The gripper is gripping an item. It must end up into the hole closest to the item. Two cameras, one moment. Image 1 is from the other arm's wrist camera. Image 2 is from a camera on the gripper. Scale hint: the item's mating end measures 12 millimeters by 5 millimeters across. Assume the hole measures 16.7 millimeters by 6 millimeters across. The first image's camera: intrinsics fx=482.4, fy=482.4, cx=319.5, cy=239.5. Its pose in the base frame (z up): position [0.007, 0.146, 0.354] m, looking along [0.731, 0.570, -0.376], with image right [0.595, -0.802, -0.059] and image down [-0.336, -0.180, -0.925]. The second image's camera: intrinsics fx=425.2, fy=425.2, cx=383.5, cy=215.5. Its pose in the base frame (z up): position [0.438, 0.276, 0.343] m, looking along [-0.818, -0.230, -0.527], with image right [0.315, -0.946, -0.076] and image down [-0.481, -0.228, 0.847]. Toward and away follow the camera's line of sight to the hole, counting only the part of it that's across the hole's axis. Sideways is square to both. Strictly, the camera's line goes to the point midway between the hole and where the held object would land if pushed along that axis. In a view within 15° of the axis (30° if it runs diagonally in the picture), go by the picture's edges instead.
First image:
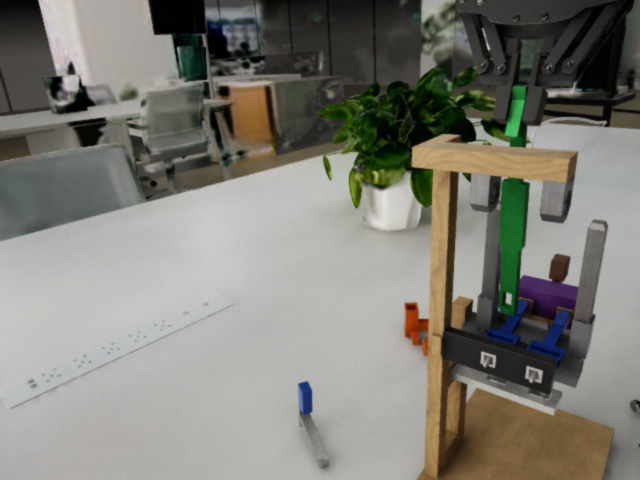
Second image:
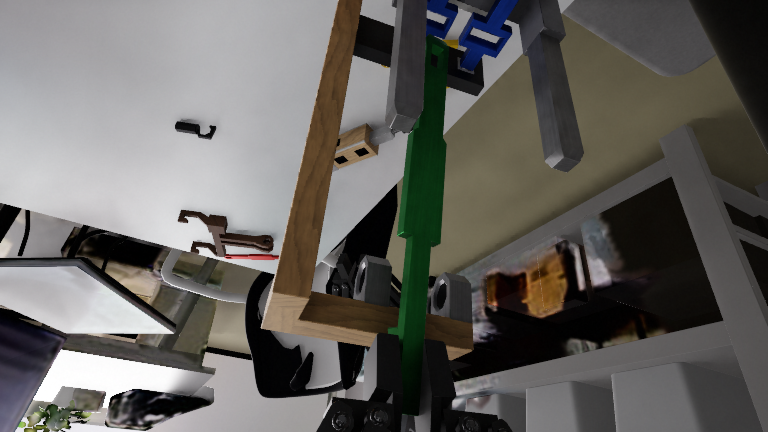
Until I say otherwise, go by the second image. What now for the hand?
Tilt the item's back end 3 deg to the right and 6 deg toward the viewer, pivoting on its leading end. Turn it 10 deg anticlockwise, as seen from its back end. Shift the item 3 mm to the left and 2 mm away from the viewer. Then guide it straight in.
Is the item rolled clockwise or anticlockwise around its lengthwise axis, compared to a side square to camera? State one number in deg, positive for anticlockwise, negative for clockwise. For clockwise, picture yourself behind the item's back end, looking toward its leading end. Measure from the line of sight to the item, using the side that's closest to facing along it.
-30
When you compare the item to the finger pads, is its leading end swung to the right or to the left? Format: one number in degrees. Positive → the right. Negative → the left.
0
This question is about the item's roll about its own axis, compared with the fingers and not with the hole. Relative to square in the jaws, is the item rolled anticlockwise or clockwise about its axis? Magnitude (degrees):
9 deg clockwise
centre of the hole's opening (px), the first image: (501, 336)
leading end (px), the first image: (507, 314)
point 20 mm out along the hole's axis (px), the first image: (504, 313)
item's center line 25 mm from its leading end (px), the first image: (509, 285)
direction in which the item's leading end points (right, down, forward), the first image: [0.13, 0.88, 0.46]
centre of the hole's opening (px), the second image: (430, 19)
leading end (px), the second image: (436, 38)
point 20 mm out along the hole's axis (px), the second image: (430, 45)
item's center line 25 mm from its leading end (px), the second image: (432, 79)
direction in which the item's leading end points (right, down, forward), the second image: [0.11, -0.90, 0.43]
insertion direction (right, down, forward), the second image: [0.08, -0.85, 0.53]
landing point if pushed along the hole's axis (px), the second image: (436, 15)
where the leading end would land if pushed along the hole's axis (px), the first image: (505, 335)
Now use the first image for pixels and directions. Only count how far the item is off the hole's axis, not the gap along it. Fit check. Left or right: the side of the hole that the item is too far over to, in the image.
Right
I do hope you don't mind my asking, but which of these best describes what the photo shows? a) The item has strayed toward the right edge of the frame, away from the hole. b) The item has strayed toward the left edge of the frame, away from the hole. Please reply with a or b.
a
